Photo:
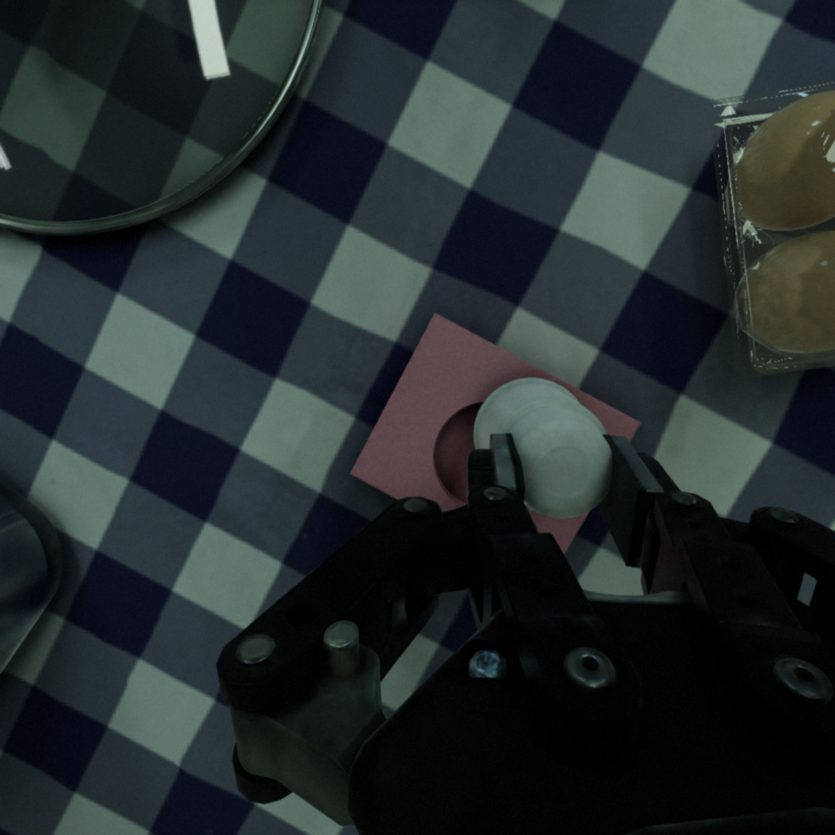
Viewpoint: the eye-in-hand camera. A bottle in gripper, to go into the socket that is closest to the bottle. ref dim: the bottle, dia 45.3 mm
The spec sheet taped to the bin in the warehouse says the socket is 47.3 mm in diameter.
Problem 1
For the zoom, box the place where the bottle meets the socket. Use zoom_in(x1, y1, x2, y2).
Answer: zoom_in(400, 310, 720, 630)
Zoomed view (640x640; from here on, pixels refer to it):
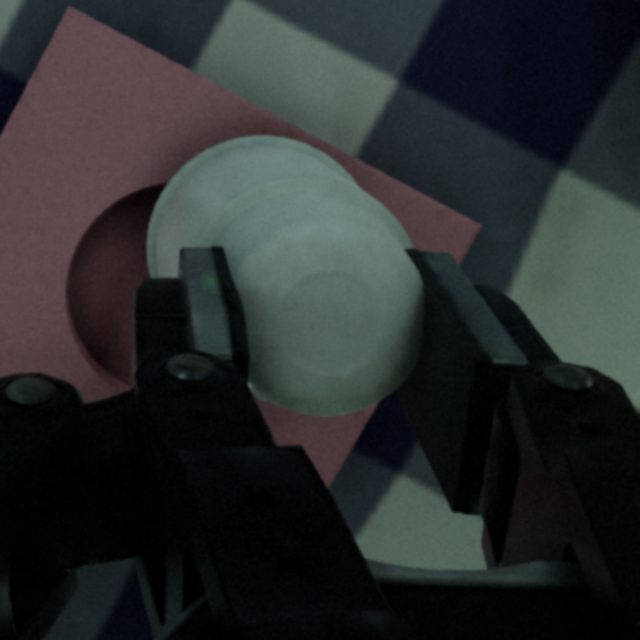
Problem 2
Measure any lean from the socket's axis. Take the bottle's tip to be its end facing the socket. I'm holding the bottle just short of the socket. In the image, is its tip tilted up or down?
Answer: Up
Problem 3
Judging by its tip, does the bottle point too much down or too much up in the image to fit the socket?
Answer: up
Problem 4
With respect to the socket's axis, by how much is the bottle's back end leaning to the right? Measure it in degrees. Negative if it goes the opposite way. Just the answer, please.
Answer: -0.1
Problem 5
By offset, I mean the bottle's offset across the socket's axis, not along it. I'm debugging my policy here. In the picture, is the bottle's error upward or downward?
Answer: Upward
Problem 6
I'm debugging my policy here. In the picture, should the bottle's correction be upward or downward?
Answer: Downward
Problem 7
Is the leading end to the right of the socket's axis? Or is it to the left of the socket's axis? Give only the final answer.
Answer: Right
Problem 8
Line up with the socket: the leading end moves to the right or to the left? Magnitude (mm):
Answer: 15.5 mm left
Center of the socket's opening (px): (179, 296)
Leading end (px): (258, 247)
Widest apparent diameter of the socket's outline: 230 px
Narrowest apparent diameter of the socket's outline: 225 px
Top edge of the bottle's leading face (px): (261, 135)
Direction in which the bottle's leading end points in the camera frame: [0.07, -0.12, 0.99]
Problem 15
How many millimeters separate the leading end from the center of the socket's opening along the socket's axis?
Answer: Unclear from nearly end-on: about 0 to 23 mm. A side view would settle it.
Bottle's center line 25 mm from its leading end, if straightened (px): (278, 262)
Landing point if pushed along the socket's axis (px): (256, 245)
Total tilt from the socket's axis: 2.1 deg
